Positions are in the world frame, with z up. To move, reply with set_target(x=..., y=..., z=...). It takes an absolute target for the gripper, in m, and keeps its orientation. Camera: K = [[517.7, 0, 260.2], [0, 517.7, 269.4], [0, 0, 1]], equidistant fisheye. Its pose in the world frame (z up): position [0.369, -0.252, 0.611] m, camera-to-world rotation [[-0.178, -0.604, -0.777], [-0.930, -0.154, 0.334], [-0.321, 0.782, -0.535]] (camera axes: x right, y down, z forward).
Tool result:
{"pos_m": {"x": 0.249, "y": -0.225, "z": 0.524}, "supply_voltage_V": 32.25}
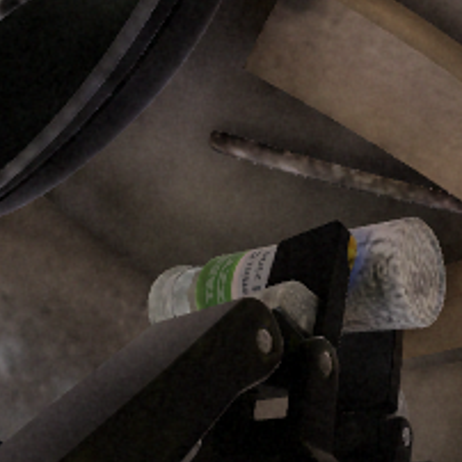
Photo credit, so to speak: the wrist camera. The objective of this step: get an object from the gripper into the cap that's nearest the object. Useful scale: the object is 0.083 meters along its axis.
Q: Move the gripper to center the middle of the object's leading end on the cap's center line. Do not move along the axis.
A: set_target(x=0.249, y=-0.225, z=0.524)
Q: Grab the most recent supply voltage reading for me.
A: 32.25 V
